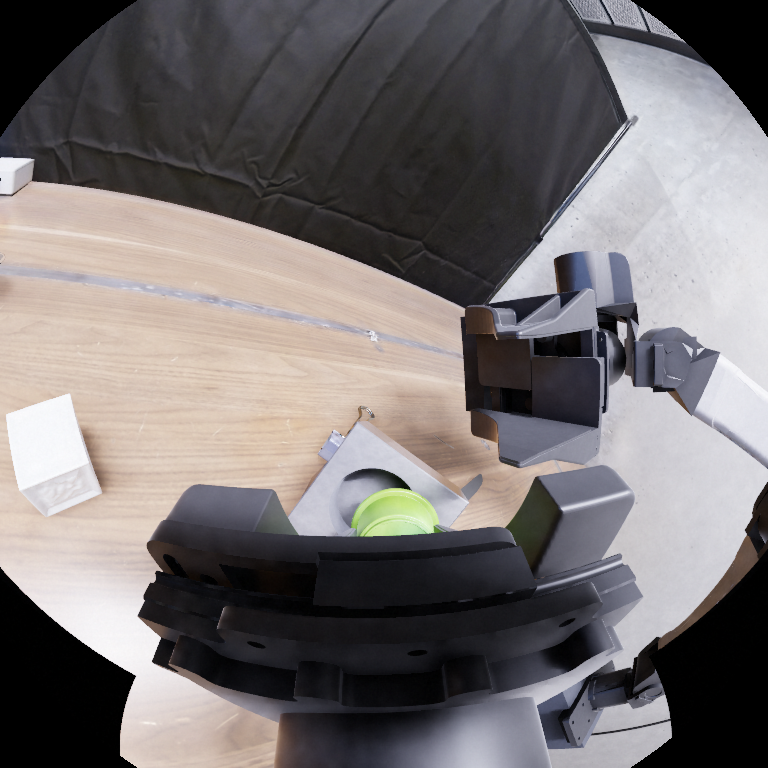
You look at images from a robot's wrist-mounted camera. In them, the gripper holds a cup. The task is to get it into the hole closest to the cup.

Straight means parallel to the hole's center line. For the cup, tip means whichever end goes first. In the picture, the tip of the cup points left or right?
left

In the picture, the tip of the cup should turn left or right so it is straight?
right

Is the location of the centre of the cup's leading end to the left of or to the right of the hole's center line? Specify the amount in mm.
15 mm right

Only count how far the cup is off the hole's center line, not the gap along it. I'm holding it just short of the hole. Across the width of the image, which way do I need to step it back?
To the left.

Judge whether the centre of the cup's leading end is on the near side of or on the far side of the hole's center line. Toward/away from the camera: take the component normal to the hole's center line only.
Far side

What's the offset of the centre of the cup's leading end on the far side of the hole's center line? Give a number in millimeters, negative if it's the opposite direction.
+6

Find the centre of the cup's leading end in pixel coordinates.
[395, 529]

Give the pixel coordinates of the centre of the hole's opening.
[372, 511]

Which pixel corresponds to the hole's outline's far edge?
[361, 549]

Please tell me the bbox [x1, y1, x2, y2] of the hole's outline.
[329, 468, 417, 551]

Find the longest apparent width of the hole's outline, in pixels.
89

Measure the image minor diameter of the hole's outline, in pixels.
82

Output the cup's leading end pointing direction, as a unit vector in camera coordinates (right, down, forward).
[0.00, 0.10, 1.00]

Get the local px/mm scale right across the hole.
1.7

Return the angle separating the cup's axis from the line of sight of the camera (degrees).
21

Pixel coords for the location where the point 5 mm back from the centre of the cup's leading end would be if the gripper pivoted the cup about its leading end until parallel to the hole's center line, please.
[394, 532]

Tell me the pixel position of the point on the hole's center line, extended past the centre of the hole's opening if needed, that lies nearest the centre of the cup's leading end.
[372, 513]

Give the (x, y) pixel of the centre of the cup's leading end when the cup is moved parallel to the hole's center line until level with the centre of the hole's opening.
[395, 527]
